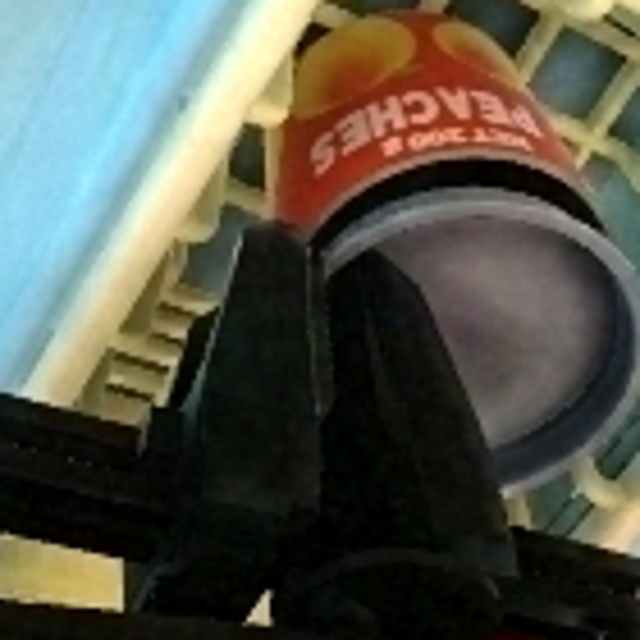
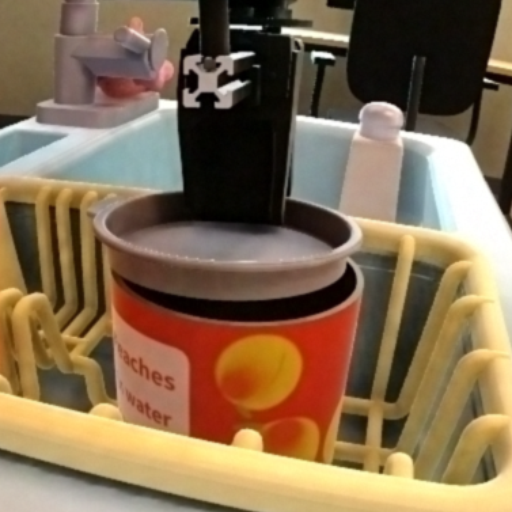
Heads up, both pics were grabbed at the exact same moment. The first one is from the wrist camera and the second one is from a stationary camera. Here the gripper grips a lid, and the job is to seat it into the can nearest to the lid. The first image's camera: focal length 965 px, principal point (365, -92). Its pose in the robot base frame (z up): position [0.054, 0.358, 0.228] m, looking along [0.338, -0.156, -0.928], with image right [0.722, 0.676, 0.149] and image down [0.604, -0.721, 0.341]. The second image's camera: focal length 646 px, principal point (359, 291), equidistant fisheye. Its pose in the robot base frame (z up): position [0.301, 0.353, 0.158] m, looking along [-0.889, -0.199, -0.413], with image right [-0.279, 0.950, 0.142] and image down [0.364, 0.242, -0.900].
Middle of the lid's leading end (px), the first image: (455, 327)
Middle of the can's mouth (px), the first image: (452, 300)
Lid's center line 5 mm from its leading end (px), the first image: (460, 349)
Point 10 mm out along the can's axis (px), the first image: (466, 342)
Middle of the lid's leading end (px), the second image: (226, 254)
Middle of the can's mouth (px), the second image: (237, 265)
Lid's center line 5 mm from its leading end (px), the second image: (227, 234)
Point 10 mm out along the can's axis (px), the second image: (240, 227)
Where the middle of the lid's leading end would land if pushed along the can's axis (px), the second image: (225, 266)
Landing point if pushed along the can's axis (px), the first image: (451, 314)

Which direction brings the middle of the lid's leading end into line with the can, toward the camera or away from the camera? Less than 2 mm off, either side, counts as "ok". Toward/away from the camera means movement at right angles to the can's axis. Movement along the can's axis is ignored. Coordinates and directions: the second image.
ok

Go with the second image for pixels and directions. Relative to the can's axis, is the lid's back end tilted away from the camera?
Yes

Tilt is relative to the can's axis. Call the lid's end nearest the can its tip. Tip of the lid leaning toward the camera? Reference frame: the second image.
Yes

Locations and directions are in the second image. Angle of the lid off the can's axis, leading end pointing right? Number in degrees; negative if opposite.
1

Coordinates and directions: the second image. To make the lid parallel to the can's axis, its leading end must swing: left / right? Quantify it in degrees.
1° left

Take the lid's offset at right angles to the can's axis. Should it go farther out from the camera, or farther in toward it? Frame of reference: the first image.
Farther in toward the camera, 2.9 mm.

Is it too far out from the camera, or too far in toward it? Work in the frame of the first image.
Too far out from the camera, 2.9 mm.
